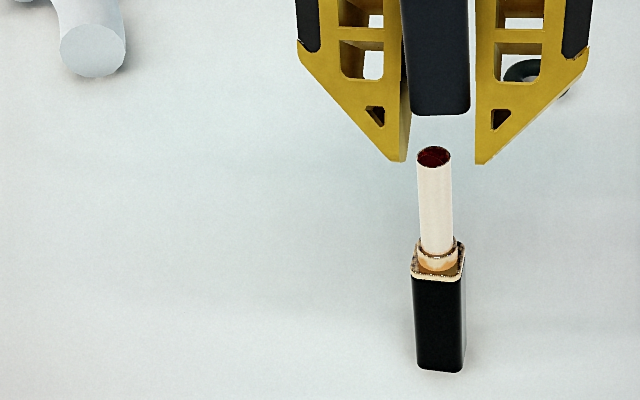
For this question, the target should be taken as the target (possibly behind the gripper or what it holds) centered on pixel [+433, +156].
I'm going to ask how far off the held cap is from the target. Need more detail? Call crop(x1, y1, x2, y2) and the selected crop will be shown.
crop(300, 0, 560, 260)
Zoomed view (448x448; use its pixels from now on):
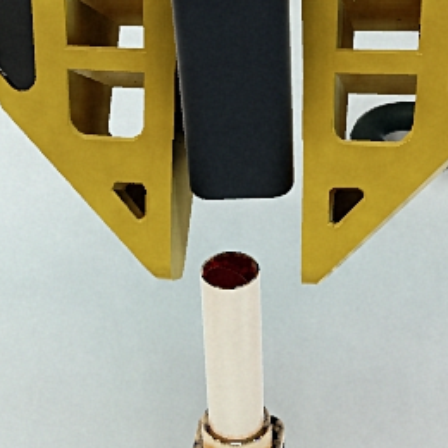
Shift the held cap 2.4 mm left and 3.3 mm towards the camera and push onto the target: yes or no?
No. That move goes the wrong way. Tilt the held cap's rear end 10 degrees away from the camera, pivoting on its bottom. Shift the held cap 2.4 mm left and 3.3 mm away from the camera. Then slide it straight on.
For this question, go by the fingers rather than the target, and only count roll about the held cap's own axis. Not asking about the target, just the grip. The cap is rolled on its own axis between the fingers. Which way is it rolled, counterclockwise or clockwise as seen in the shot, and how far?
Counterclockwise, 6°
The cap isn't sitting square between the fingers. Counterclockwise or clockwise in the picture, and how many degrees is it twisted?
Counterclockwise, 6°
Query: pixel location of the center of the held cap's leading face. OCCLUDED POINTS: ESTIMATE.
[241, 160]
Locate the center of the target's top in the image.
[229, 270]
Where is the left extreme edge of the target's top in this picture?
[199, 271]
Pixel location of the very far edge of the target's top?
[229, 250]
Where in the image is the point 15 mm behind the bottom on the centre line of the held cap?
[237, 85]
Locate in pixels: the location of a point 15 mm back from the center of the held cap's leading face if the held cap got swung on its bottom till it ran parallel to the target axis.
[238, 73]
